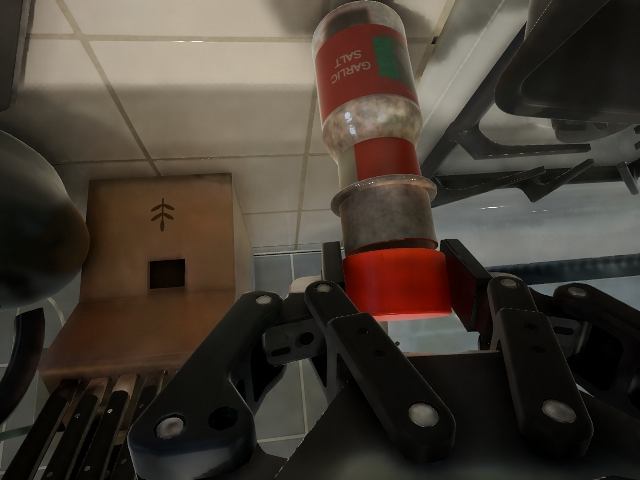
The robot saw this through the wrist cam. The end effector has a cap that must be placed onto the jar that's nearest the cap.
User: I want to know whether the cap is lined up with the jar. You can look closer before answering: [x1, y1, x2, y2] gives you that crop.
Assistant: [300, 180, 490, 370]
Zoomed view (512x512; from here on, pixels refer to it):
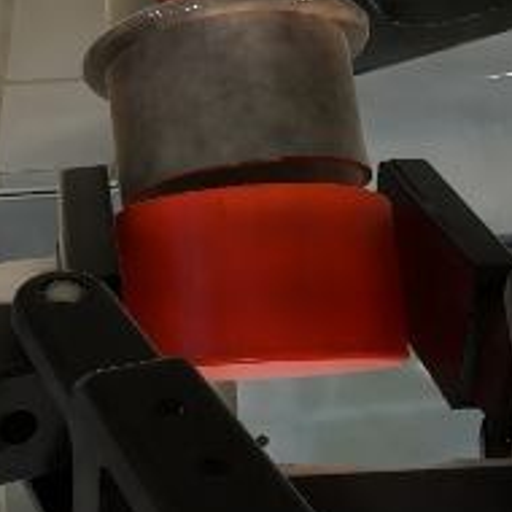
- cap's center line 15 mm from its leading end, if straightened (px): (260, 312)
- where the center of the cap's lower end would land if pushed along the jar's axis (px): (242, 200)
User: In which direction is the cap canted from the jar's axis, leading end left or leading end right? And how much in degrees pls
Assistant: right, 4 degrees
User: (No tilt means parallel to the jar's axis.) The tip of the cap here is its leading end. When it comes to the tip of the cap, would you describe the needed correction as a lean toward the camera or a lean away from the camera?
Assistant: Away
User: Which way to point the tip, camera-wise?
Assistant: Away from the camera.
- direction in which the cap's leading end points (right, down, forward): [-0.04, -0.97, 0.26]
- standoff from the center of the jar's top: 0.0024 m
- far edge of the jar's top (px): (250, 224)
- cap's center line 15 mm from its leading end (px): (254, 314)
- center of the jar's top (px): (246, 196)
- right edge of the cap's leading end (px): (389, 203)
